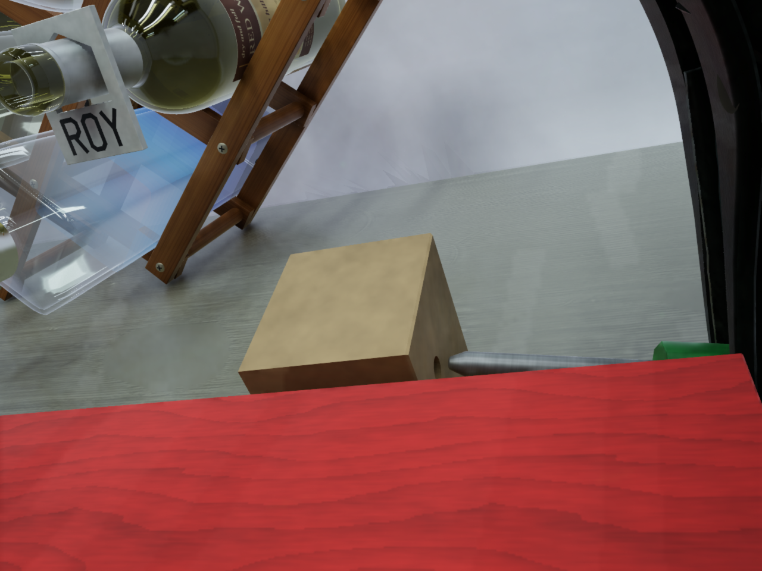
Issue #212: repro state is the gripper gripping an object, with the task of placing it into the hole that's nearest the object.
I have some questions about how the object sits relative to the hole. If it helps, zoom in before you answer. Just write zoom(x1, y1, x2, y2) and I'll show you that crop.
zoom(430, 280, 590, 440)
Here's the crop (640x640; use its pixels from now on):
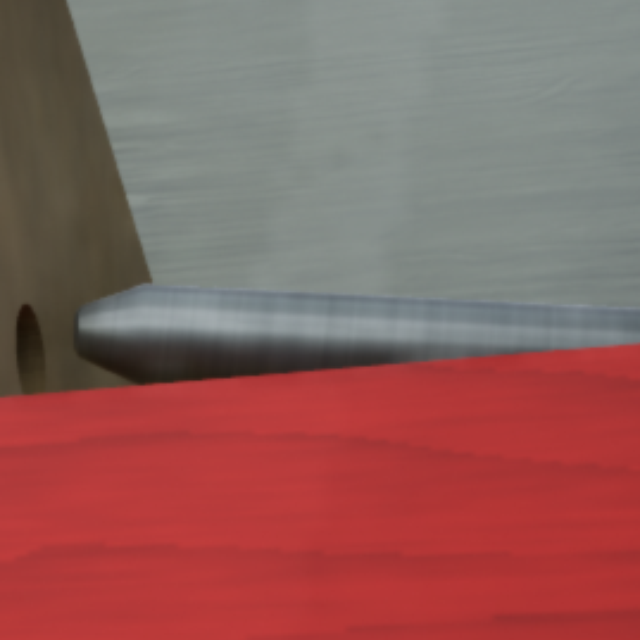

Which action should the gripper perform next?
Tilt the object's back end 8.3 degrees toward the top of the picture and 12.9 degrees to the near side, pivoting on its leading end. Move the object 1.4 mm toward the bottom of the picture and 1.4 mm to the near side. Then slide it straight in.

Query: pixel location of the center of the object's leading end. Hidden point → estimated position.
(74, 331)

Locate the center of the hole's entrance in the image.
(31, 360)

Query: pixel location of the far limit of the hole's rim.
(45, 358)

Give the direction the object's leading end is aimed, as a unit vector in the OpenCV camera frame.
[-0.99, -0.04, 0.11]

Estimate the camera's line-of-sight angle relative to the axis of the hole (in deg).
75.6 degrees

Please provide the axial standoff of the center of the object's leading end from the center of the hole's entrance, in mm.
2.4 mm

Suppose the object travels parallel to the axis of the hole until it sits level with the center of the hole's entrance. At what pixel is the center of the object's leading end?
(34, 335)

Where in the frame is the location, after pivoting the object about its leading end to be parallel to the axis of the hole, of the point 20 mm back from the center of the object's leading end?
(414, 298)

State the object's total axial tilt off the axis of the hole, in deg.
15.3 degrees
